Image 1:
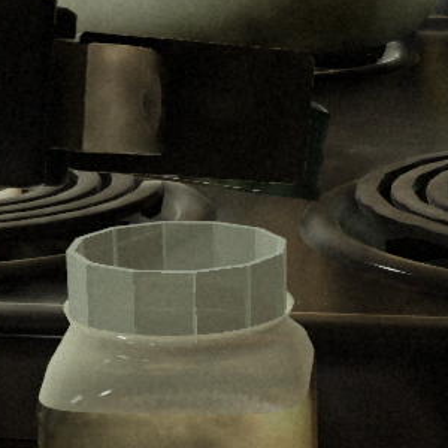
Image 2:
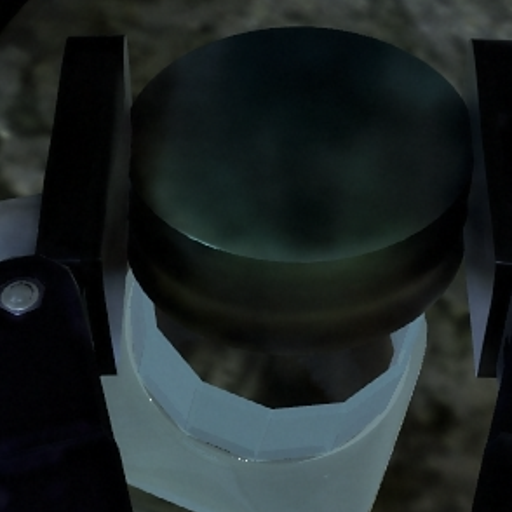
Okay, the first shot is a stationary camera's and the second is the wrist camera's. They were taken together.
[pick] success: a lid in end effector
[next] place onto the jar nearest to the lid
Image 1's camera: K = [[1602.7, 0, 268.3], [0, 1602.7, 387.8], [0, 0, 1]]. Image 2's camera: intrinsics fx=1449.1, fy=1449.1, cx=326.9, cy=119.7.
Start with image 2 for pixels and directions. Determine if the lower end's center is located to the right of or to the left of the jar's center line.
left
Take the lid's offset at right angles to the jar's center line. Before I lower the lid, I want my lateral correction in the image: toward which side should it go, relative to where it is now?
The right.
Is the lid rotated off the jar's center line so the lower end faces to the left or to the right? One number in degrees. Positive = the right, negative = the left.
+12
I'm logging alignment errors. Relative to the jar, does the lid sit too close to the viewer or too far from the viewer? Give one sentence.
It sits too far from the viewer.
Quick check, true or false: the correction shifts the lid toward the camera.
True
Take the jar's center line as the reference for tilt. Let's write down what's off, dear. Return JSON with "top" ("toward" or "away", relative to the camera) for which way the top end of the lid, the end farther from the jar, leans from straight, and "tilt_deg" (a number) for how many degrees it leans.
{"top": "away", "tilt_deg": 9}
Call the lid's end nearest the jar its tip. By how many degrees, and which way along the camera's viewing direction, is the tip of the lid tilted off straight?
9° toward the camera
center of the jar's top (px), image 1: (177, 245)
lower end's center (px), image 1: (192, 183)
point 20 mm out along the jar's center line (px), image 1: (174, 132)
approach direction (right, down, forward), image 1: [0.01, 0.95, 0.32]
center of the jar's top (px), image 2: (282, 286)
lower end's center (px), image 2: (296, 222)
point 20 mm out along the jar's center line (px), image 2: (310, 202)
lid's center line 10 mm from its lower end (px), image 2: (297, 165)
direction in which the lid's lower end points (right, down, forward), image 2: [-0.02, 0.76, 0.64]
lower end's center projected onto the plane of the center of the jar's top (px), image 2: (281, 266)
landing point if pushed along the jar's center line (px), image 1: (194, 243)
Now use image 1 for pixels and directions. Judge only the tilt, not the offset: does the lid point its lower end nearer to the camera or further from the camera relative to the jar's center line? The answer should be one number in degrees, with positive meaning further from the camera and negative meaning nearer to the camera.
-12
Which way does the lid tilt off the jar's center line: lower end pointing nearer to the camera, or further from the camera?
nearer
